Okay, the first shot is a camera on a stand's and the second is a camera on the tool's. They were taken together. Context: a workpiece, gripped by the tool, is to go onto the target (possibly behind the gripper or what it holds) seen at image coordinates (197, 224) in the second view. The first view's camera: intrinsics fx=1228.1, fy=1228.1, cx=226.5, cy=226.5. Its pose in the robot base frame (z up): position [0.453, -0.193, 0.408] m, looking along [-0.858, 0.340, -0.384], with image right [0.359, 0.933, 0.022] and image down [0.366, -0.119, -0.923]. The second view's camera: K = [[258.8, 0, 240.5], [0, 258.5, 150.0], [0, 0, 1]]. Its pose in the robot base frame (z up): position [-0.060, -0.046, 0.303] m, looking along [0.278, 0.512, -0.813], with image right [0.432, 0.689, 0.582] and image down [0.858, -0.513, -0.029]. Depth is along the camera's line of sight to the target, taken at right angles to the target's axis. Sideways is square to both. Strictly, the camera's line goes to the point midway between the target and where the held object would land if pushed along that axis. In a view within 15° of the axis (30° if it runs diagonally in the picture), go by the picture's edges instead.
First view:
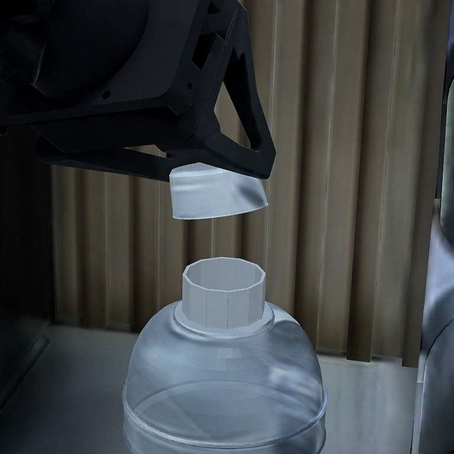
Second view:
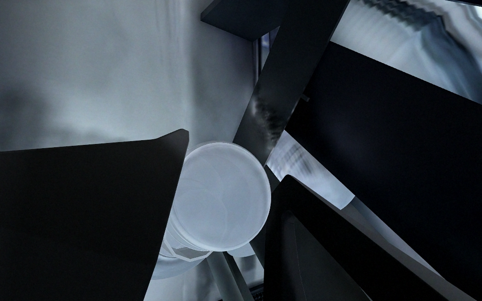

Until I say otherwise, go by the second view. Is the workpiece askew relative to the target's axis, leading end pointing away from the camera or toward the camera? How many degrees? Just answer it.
15° away

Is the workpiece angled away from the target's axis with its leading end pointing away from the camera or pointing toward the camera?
Away

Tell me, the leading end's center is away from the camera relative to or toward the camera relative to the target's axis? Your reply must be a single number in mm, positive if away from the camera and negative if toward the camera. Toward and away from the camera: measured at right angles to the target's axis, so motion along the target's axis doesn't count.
-11.7

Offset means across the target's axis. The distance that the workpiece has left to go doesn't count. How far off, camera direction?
11.7 mm too close to the camera.
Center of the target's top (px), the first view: (224, 273)
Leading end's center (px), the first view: (220, 210)
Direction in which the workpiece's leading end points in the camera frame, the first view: [0.13, 0.98, 0.15]
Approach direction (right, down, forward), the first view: [-0.02, 0.92, 0.38]
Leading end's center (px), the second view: (210, 197)
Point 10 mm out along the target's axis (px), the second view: (207, 228)
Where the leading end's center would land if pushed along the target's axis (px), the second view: (187, 192)
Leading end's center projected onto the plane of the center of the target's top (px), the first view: (219, 257)

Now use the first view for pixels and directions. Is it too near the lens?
No

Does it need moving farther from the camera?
No.
